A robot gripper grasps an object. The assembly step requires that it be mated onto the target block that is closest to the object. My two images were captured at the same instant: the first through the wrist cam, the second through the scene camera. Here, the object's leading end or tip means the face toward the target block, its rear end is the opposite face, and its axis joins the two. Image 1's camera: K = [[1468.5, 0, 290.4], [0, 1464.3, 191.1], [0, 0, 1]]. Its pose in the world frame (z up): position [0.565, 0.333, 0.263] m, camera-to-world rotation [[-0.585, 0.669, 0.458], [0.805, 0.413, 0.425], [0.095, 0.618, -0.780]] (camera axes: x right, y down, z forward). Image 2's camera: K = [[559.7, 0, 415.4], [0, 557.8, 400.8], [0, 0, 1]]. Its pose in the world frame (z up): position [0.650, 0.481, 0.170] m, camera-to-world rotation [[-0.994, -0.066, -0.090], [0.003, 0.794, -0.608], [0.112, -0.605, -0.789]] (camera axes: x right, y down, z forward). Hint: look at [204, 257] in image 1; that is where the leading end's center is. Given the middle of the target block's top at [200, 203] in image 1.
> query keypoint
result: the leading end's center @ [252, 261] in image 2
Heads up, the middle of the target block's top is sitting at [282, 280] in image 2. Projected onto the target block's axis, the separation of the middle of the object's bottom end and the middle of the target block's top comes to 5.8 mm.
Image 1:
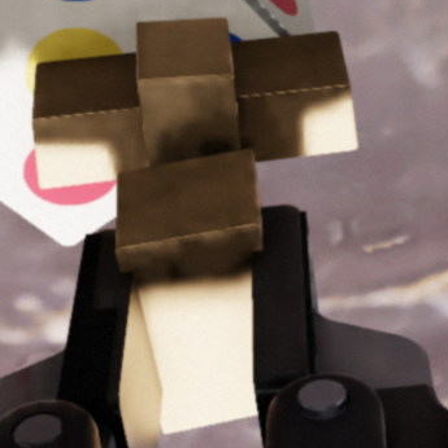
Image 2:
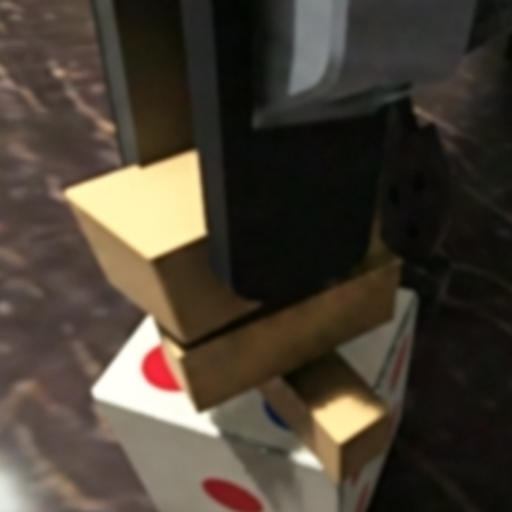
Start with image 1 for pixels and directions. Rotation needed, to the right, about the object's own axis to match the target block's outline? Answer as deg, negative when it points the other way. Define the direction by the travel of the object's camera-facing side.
+4

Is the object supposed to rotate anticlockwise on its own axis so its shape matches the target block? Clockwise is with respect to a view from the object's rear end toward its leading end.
No

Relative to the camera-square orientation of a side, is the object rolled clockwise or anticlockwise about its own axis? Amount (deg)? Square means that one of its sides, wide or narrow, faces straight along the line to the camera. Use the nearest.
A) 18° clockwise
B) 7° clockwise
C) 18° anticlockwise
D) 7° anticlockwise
D

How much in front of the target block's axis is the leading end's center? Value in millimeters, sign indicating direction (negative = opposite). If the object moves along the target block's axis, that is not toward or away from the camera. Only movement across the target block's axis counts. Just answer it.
-4.8

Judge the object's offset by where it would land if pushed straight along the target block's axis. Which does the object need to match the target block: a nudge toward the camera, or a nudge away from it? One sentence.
It needs a nudge toward the camera.

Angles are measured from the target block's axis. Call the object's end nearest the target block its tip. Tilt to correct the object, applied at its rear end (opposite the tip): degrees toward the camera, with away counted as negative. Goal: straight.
3°

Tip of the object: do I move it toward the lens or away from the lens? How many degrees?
Away from the lens, 3°

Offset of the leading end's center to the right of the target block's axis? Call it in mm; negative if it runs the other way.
0.0

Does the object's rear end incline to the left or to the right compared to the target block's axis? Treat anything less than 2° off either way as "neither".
neither

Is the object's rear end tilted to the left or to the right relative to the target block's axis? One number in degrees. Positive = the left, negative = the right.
+1
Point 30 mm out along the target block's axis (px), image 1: [211, 358]
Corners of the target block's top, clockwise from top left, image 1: [133, 82], [235, 71], [258, 309], [168, 319]
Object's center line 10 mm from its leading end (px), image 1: [206, 310]
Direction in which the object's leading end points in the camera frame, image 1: [-0.08, -0.66, 0.74]
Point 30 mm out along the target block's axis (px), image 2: [264, 90]
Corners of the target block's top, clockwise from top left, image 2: [140, 303], [362, 221], [405, 259], [178, 357]
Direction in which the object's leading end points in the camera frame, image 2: [-0.05, 0.59, 0.80]
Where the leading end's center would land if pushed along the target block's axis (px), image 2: [256, 290]
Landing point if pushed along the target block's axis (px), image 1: [202, 230]
